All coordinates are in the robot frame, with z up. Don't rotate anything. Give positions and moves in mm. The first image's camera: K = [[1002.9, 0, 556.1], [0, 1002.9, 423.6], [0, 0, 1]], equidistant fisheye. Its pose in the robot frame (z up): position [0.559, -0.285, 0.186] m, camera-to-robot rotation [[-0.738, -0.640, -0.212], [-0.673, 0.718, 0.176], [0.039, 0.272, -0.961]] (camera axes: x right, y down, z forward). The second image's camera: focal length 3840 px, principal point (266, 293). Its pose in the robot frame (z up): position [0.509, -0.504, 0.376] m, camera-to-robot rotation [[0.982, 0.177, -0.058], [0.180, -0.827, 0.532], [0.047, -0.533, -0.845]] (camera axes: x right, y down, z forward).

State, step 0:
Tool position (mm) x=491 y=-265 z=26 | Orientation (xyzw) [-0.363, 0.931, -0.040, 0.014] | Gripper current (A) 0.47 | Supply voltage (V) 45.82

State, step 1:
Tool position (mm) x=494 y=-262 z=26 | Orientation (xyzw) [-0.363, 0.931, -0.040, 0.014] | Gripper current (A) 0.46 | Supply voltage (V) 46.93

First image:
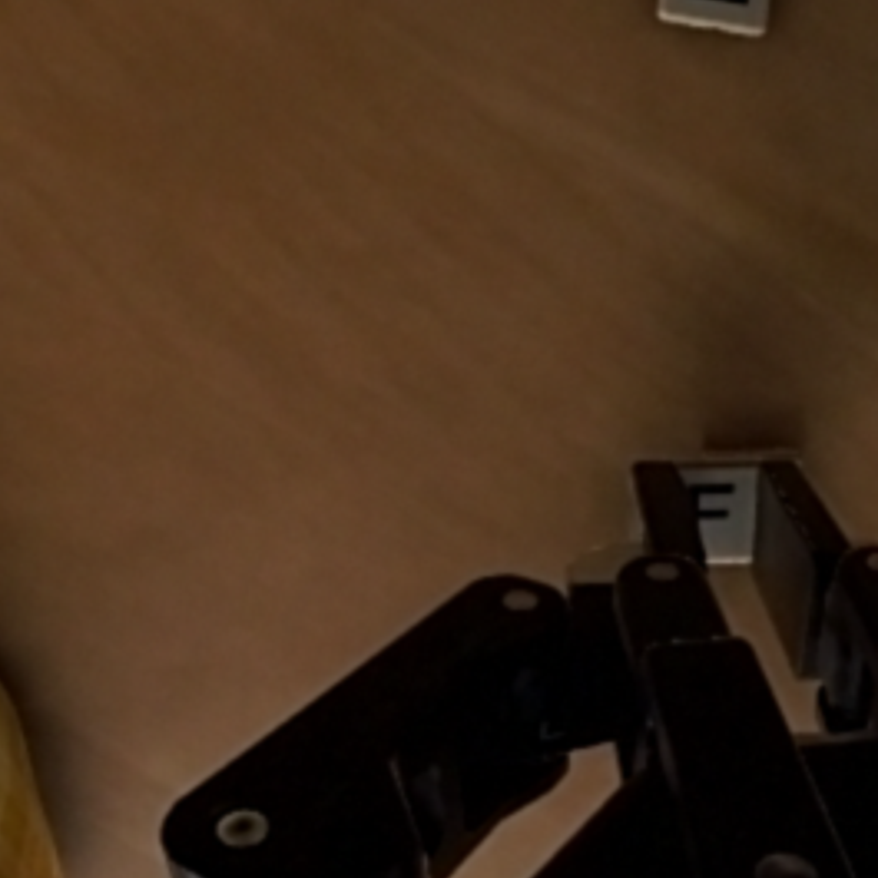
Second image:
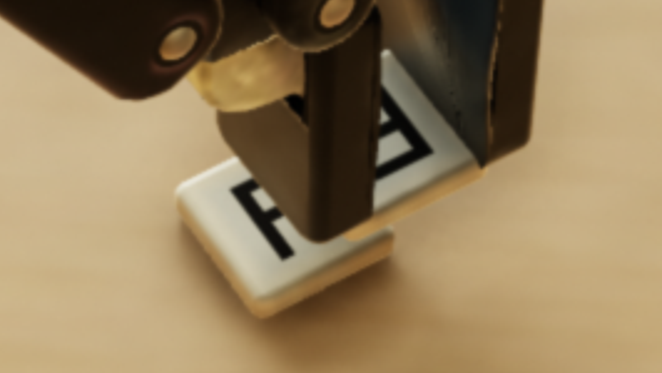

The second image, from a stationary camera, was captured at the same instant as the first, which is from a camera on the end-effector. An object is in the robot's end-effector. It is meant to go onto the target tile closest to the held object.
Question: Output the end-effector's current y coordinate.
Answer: -262 mm

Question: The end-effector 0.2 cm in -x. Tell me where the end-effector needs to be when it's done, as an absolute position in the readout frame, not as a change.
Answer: x=492 y=-262 z=26

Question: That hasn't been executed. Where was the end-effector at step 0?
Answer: x=491 y=-265 z=26

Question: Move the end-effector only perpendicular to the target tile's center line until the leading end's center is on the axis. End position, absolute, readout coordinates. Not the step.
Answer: x=485 y=-267 z=26
